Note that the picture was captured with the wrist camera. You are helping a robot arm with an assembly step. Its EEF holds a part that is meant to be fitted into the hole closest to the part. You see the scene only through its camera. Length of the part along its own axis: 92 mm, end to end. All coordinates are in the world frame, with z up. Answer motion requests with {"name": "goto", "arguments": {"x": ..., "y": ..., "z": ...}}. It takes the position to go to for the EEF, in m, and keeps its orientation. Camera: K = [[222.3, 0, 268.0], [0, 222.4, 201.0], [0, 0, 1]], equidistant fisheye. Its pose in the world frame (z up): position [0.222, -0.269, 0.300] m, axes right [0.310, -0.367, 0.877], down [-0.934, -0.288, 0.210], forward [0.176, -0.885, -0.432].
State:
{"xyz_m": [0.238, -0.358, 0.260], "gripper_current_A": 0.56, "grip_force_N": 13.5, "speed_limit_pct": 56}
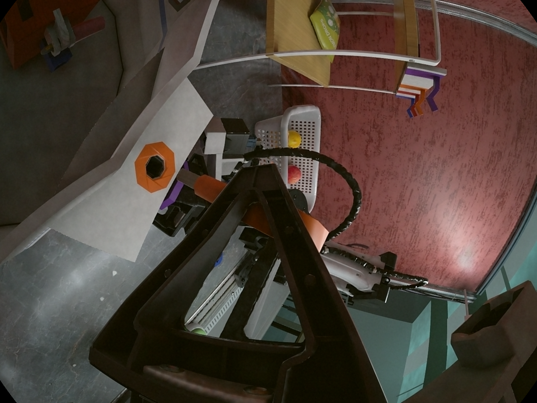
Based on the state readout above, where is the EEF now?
[0.238, -0.358, 0.260]
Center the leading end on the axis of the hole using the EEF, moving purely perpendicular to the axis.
{"name": "goto", "arguments": {"x": 0.238, "y": -0.350, "z": 0.260}}
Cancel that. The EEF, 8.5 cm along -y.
{"name": "goto", "arguments": {"x": 0.238, "y": -0.443, "z": 0.260}}
